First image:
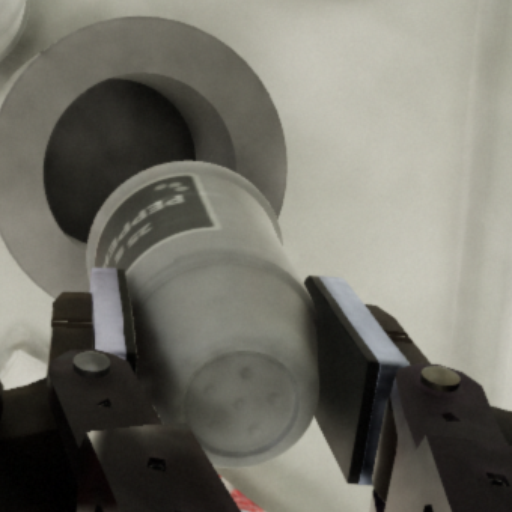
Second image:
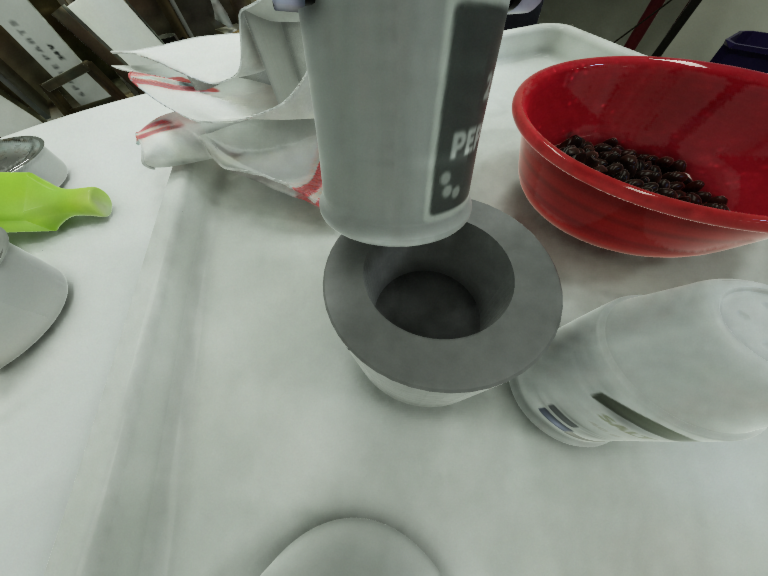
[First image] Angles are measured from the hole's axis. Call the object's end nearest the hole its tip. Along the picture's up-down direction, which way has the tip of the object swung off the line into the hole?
Upward
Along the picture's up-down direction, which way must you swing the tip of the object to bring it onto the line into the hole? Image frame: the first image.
Downward
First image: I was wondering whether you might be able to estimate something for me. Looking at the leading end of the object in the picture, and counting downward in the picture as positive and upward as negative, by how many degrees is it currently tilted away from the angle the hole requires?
-10.4°
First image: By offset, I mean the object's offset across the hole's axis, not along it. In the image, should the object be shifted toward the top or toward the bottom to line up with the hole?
Toward the top
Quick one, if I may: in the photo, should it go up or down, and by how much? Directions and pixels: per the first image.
Up, 19 mm
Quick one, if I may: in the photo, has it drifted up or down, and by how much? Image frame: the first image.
Down, 19 mm
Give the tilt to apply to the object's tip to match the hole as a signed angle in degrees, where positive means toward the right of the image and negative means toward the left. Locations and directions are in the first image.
-7.5°
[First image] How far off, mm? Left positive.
-7 mm
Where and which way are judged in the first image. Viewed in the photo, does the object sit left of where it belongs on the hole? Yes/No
No
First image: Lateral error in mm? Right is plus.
7 mm
